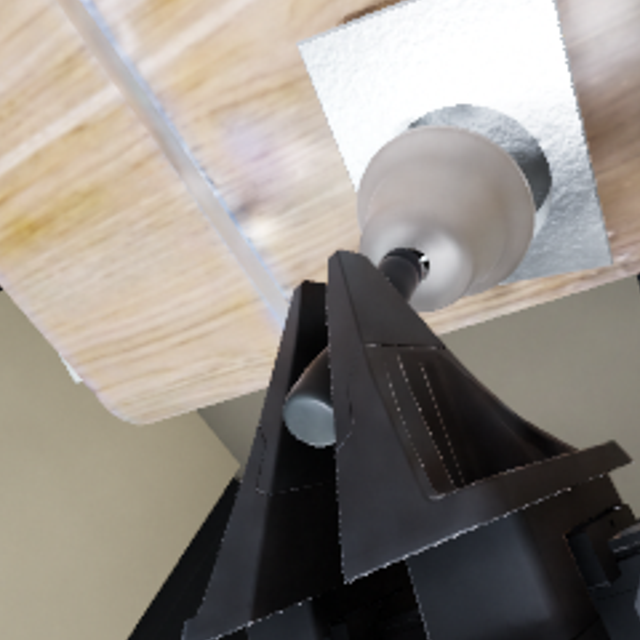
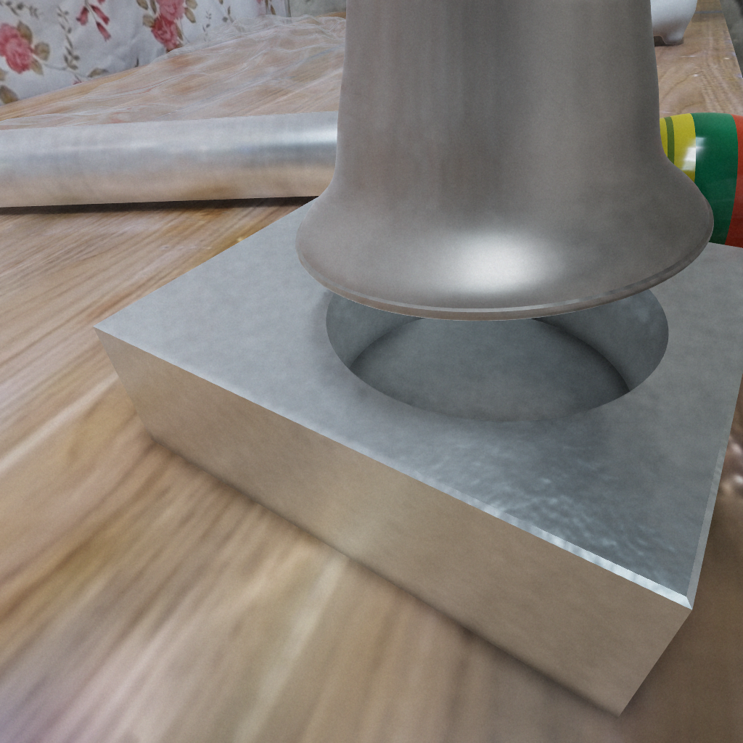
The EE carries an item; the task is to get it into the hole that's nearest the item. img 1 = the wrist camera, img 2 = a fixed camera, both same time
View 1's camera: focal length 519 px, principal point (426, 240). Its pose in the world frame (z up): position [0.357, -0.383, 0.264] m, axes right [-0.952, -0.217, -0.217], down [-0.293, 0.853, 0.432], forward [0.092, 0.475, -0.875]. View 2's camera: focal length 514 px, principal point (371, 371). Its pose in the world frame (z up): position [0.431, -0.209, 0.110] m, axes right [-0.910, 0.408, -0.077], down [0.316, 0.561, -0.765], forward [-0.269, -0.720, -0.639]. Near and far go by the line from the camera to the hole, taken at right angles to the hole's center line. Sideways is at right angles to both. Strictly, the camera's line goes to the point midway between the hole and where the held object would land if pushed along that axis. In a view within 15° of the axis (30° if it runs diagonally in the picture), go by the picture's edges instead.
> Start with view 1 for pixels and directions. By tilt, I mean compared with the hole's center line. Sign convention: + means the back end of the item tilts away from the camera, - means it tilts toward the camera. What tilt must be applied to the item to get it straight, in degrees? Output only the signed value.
+3

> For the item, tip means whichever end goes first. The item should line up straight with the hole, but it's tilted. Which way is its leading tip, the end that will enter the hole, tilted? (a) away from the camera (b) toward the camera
a

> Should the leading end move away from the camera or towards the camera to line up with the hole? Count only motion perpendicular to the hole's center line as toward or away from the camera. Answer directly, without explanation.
Towards

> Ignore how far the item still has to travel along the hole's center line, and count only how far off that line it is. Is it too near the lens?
No

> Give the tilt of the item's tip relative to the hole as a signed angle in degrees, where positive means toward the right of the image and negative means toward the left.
+3°

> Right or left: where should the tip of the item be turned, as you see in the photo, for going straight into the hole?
left
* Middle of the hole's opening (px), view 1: (465, 189)
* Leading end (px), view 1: (443, 215)
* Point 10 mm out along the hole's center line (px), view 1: (462, 197)
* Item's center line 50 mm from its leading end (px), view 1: (410, 265)
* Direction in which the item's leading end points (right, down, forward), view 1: [0.25, -0.37, 0.89]
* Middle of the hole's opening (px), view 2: (487, 305)
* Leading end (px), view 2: (487, 218)
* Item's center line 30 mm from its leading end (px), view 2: (487, 41)
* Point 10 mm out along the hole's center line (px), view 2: (490, 267)
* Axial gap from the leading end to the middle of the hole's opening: 24 mm
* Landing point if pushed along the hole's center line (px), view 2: (479, 320)
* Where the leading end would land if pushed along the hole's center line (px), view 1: (453, 194)
